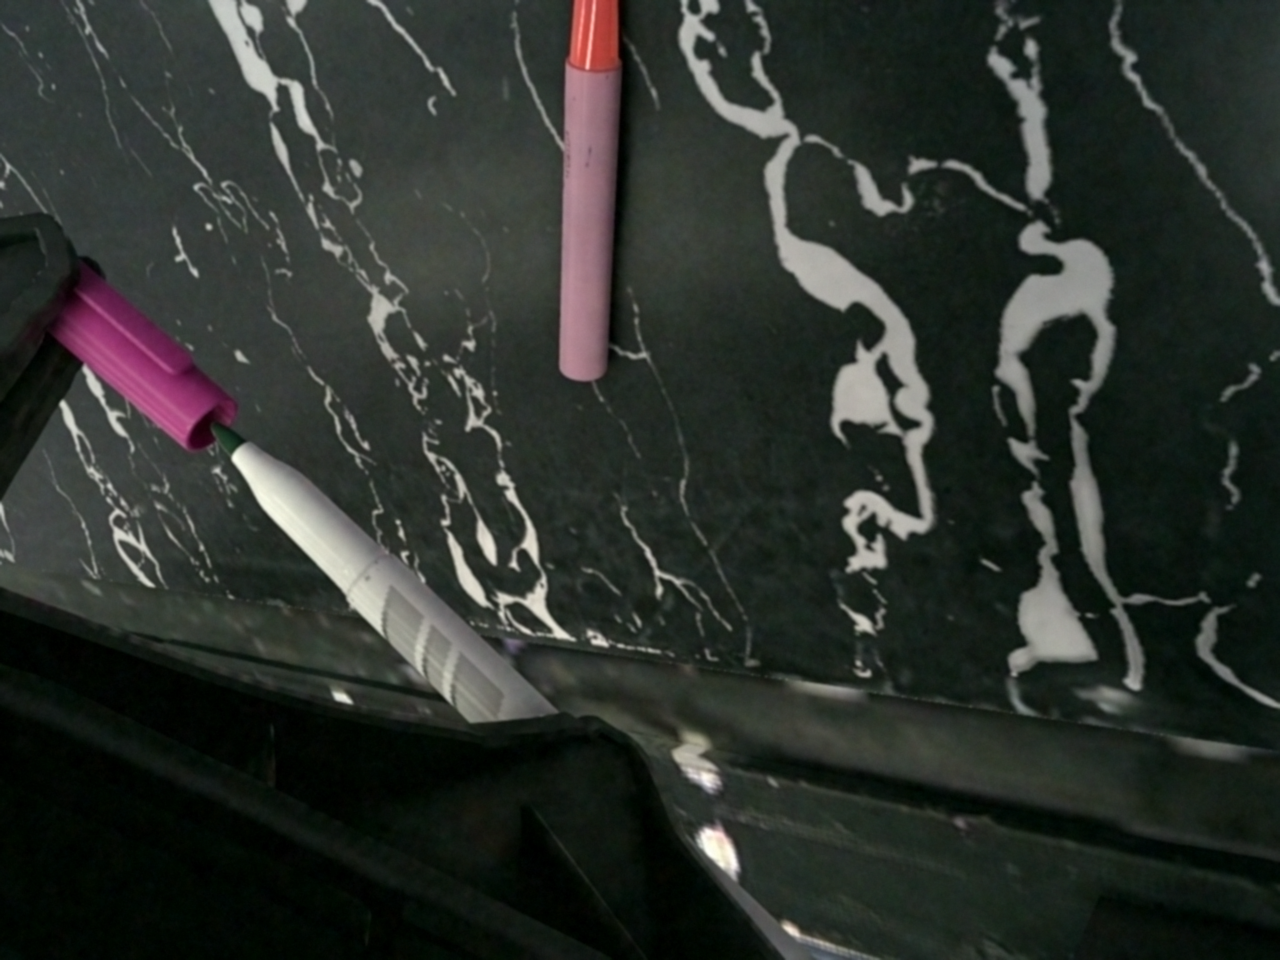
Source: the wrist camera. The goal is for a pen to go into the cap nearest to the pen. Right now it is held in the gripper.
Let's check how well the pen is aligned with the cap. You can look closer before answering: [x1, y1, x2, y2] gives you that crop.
[140, 340, 360, 560]
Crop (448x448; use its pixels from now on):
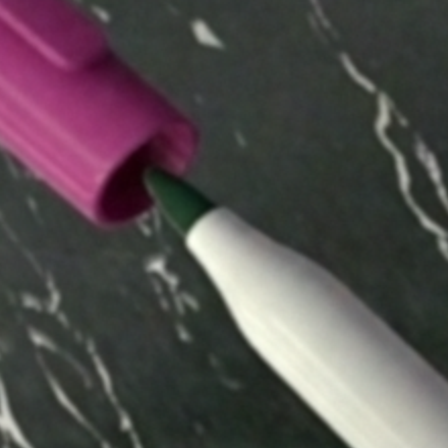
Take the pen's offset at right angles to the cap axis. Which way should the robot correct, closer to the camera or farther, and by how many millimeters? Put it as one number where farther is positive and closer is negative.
+1.0 mm
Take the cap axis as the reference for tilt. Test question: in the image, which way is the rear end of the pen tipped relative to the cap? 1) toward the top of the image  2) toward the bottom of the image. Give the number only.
2
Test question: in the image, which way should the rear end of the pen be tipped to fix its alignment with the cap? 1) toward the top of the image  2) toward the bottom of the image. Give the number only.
1
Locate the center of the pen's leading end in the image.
(148, 169)
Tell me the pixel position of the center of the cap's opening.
(147, 174)
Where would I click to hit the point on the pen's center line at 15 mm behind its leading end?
(279, 297)
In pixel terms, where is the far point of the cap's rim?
(167, 191)
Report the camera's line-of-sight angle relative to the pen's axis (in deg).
64.7°
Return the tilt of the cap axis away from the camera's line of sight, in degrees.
64.6°
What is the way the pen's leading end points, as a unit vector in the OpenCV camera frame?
[-0.73, -0.66, 0.17]
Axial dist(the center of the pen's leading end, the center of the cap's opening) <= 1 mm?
yes
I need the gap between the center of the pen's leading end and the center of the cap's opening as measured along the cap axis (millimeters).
0.2 mm
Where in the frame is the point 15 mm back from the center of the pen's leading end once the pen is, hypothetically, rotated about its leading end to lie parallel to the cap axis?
(287, 288)
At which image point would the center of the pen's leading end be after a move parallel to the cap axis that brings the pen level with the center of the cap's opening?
(146, 167)
